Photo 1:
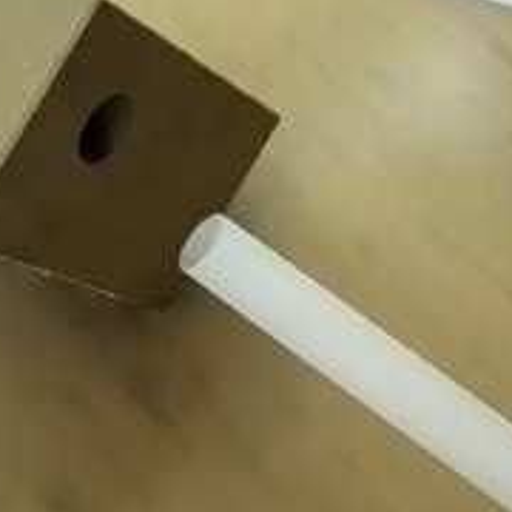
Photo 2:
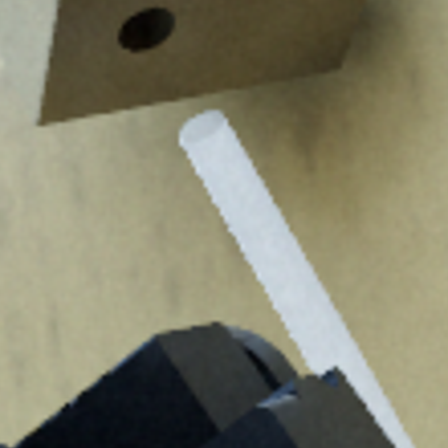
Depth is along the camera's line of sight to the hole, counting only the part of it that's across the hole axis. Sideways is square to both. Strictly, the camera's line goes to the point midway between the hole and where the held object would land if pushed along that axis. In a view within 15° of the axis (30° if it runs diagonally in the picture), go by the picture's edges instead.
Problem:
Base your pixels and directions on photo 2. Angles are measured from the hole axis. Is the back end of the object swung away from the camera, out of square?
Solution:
Yes
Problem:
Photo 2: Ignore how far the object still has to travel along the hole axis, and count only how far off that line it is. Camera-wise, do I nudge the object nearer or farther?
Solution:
nearer
